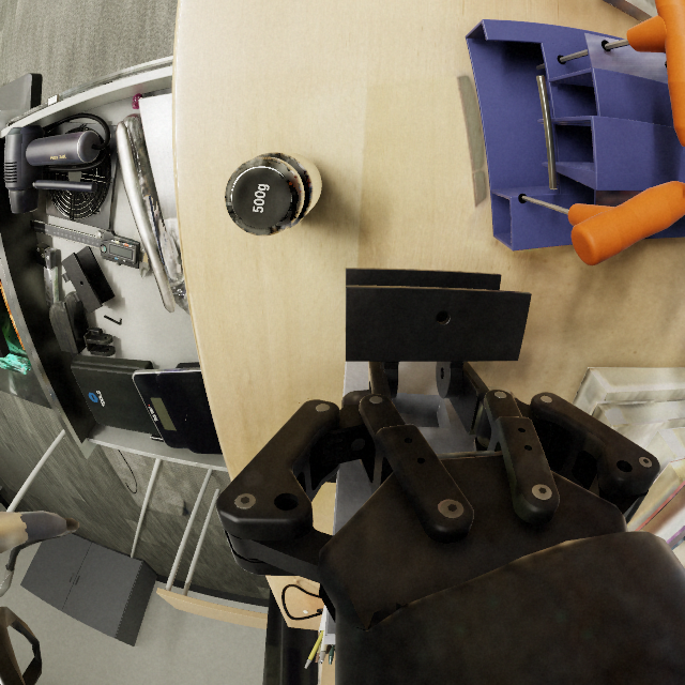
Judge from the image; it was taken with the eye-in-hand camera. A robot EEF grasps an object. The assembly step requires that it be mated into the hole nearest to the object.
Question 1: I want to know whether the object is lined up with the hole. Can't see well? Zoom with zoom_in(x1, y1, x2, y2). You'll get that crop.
zoom_in(210, 270, 490, 550)
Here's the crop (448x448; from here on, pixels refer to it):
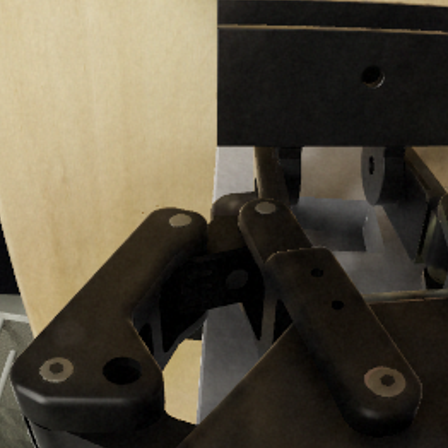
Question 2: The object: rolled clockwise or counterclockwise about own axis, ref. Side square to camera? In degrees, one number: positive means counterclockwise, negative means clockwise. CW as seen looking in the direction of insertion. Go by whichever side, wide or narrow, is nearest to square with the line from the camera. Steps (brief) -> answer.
Across its leading end, its midline runs from (271, 200) to (385, 198)
Square to the camera, that would run from (271, 192) to (387, 207)
So it's rolled about 14° counterclockwise
=> +14
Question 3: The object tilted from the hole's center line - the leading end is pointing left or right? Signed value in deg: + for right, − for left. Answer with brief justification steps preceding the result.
Leading end at (329, 200)
50 mm back along its center line: (347, 41)
If it were straight, that would be at (362, 50)
The difference has a component of 17.1 px left
At about 3.78 px/mm, that's 17.1 / 3.78 = 4.5 mm
Its tail end leans asin(4.5 / 50) = 5° that way, so its leading end points right
=> +5
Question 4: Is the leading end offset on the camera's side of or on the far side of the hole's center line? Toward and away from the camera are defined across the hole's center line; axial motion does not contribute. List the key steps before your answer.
Leading end at (329, 200), hole at (324, 222)
Gap along the axis ≈ 11.4 mm
Pushed straight in, it lands at (322, 227)
Its miss has a component of 4.7 px towards the camera
Scale that way ≈ 2.05 px/mm
Offset = 4.7 / 2.05 = 2.3 mm
=> Camera's side
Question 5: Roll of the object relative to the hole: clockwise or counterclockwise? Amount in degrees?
Counterclockwise, 2°
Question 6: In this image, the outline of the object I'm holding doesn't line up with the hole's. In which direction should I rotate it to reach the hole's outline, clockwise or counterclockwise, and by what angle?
Clockwise, 2°.
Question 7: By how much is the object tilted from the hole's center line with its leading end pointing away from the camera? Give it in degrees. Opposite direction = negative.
-5
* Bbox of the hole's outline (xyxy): [265, 194, 386, 252]
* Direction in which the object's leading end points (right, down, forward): [0.00, 0.91, 0.42]
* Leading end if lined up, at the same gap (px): (330, 195)
